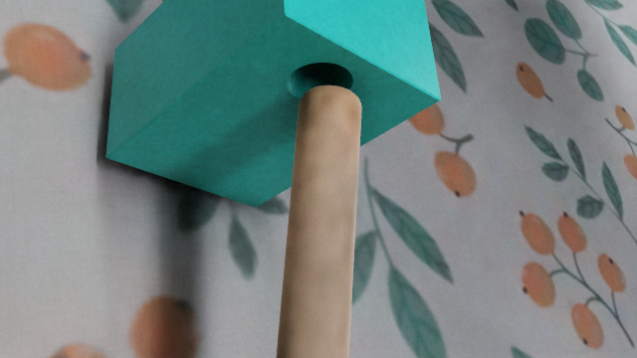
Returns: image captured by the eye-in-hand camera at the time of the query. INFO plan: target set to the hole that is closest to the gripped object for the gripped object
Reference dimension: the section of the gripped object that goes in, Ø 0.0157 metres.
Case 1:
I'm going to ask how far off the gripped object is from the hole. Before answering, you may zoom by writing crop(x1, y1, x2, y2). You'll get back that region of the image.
crop(180, 20, 430, 270)
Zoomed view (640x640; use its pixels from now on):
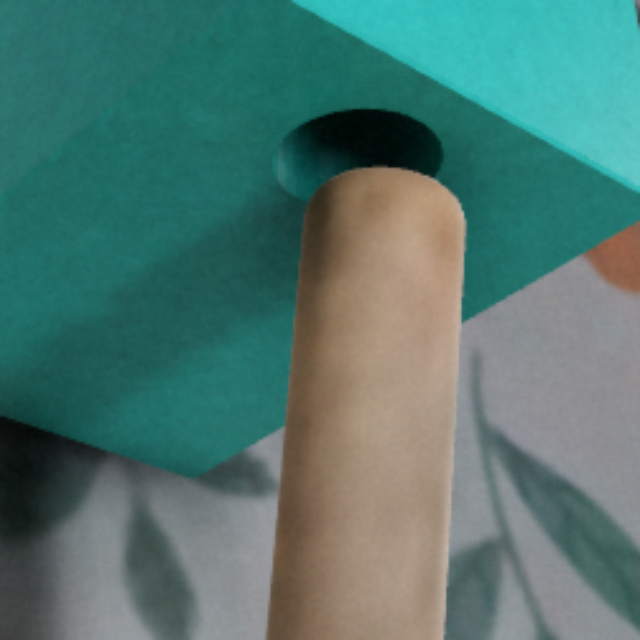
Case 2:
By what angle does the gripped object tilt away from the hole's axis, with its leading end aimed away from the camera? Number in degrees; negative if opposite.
-6
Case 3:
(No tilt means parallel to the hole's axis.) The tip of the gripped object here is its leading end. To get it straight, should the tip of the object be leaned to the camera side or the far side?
Lean it 6° to the far side.
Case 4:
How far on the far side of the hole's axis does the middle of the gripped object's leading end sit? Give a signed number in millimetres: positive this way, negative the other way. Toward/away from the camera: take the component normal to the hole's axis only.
+2.5
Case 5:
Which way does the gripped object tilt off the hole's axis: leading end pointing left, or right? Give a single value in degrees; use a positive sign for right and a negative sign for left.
+8
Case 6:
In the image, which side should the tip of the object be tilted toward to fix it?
Left
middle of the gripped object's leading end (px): [387, 184]
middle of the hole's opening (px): [358, 161]
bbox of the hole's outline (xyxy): [273, 108, 442, 209]
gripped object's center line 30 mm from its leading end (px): [367, 469]
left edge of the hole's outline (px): [273, 168]
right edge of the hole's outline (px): [443, 153]
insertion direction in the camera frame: [-0.06, -0.88, 0.48]
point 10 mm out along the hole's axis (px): [364, 246]
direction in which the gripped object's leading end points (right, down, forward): [0.07, -0.92, 0.38]
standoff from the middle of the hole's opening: 1.3 mm
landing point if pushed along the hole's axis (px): [386, 173]
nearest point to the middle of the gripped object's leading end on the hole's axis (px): [359, 172]
